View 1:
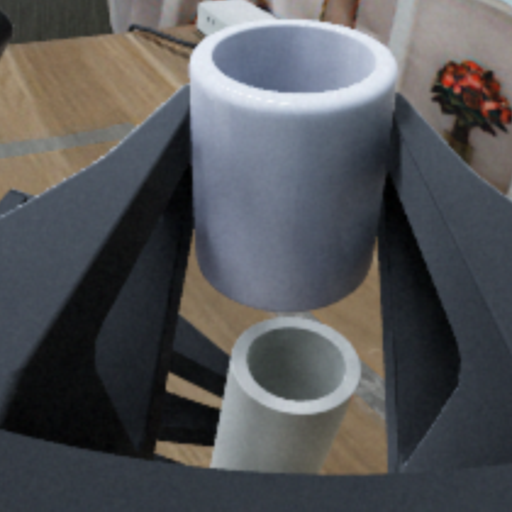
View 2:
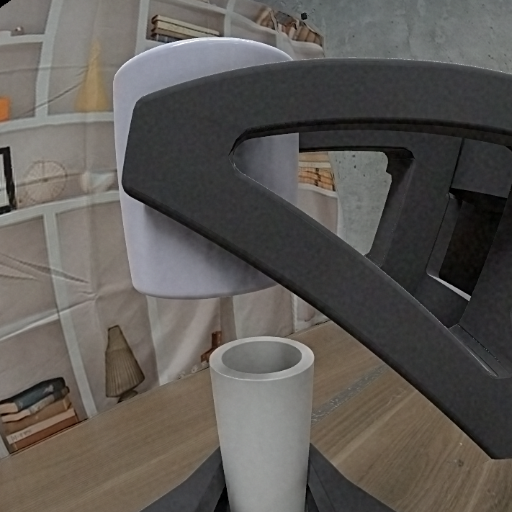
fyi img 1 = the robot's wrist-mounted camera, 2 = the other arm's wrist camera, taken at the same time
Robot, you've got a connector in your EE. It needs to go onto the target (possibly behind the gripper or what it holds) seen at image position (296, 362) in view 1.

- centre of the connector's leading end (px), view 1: [284, 253]
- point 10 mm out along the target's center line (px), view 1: [305, 331]
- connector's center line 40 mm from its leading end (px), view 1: [293, 67]
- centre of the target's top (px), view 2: [261, 354]
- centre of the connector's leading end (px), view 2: [214, 272]
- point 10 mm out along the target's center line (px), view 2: [260, 315]
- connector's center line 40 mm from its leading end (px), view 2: [205, 79]
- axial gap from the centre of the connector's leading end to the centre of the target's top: 21.9 mm
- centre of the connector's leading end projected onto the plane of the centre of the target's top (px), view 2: [222, 368]
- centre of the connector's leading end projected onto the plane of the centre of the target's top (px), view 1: [268, 325]
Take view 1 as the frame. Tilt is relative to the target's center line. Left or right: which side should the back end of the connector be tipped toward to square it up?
Right
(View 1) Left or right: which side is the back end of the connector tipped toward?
Left
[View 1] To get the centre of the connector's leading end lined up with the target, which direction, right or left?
right
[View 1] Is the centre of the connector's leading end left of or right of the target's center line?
left
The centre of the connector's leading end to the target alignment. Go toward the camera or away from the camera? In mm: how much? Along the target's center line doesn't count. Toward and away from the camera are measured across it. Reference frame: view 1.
toward, 8.4 mm
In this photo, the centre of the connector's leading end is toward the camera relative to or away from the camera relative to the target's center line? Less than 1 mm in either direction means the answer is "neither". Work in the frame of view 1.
away
